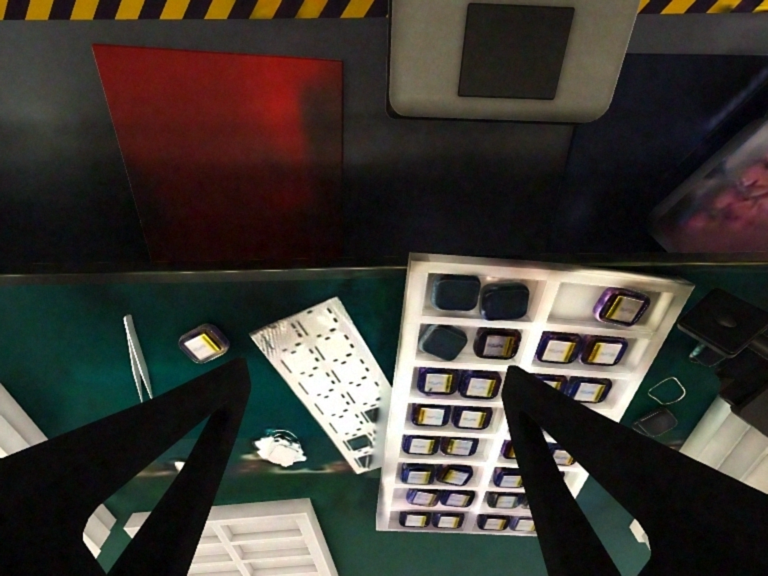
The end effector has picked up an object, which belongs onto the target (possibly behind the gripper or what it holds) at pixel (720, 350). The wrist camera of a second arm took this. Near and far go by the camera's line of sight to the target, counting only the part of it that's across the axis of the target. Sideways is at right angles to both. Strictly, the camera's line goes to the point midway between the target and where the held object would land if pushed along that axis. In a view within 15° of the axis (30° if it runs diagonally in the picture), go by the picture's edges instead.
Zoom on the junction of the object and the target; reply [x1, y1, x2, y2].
[628, 290, 768, 430]
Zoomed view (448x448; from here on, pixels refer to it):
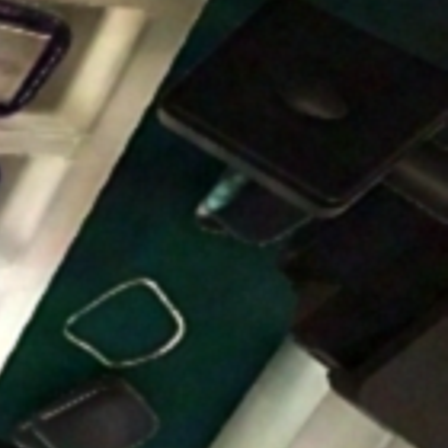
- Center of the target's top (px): (294, 192)
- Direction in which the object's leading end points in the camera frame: [0.03, -0.29, 0.96]
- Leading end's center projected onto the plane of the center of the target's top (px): (279, 187)
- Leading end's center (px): (359, 242)
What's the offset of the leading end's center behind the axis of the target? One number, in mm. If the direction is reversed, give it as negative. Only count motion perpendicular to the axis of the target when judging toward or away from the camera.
-6.5
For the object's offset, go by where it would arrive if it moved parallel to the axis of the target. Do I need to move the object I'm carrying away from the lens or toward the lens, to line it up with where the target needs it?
I need to move it away from the lens.
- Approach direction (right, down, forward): [-0.01, -0.45, 0.89]
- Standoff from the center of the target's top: 29.2 mm
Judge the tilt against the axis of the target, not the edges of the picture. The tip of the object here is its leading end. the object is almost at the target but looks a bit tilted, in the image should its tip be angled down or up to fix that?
its tip should be angled up.
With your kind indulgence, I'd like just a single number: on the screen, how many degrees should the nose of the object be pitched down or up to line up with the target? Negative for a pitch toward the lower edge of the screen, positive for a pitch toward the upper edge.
+7°
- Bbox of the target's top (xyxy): [211, 126, 378, 253]
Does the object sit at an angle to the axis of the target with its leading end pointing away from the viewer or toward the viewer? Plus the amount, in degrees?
Away, 7°
